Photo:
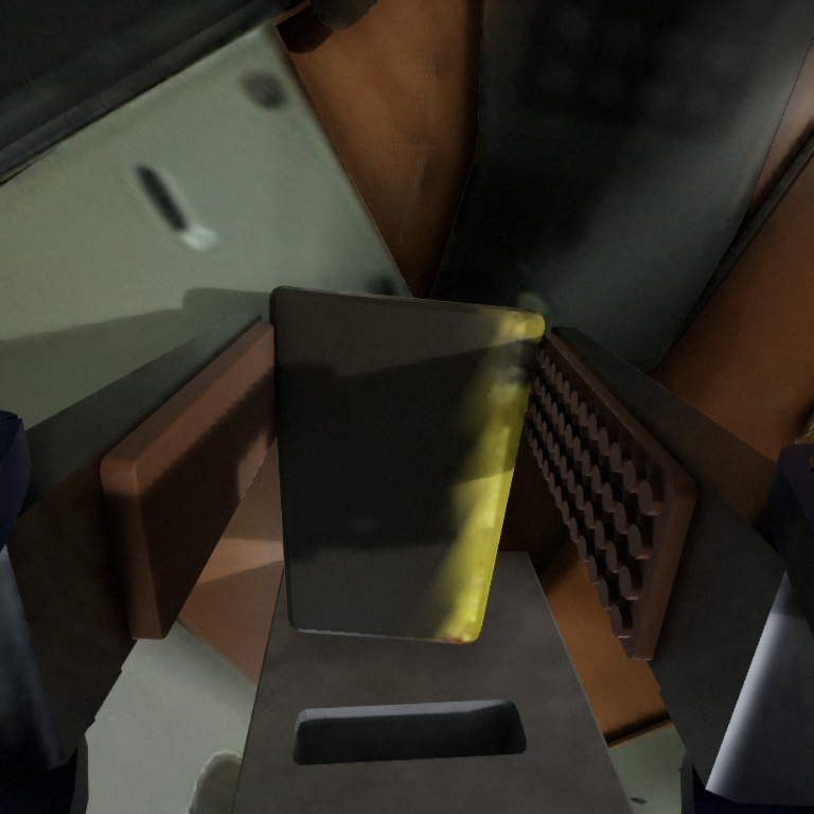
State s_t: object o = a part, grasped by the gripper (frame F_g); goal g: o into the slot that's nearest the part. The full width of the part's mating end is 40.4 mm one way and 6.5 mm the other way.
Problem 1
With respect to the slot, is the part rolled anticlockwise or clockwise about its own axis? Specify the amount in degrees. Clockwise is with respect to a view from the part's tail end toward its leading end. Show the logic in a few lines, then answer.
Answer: Across its leading end, its midline runs from [291, 626] to [475, 638]
Matched to the slot, that would run from [290, 630] to [474, 634]
So it's rolled about 4° clockwise
So: Clockwise, 4°

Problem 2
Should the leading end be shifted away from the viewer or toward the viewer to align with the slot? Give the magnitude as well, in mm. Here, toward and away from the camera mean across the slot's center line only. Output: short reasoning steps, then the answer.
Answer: Leading end at [383, 632], slot at [409, 730]
Gap along the axis ≈ 17.8 mm
Pushed straight in, it lands at [384, 695]
Its miss has a component of 35.2 px away from the viewer
Scale that way ≈ 4.39 px/mm
Offset = 35.2 / 4.39 = 8.0 mm
So: Toward, 8.0 mm

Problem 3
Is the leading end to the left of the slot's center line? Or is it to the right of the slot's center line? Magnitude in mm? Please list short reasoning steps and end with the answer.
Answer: Leading end at [383, 632], slot at [409, 730]
Gap along the axis ≈ 17.8 mm
Pushed straight in, it lands at [384, 695]
Its miss has a component of 25.4 px to the left
Scale that way ≈ 4.84 px/mm
Offset = 25.4 / 4.84 = 5.2 mm
So: Left, 5.2 mm

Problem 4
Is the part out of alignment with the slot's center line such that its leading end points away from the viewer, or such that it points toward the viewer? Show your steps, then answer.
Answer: If it were straight, the part would be seen about 44° from end-on
It's seen about 54° from end-on
Its tail end leans 54 - 44 = 10° away from the viewer, so its leading end points toward the viewer
So: Toward

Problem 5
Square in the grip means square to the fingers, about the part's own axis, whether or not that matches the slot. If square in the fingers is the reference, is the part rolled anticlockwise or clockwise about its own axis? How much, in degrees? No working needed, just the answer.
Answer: 0°
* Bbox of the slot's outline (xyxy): [289, 698, 530, 766]
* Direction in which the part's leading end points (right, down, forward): [-0.08, 0.97, 0.23]
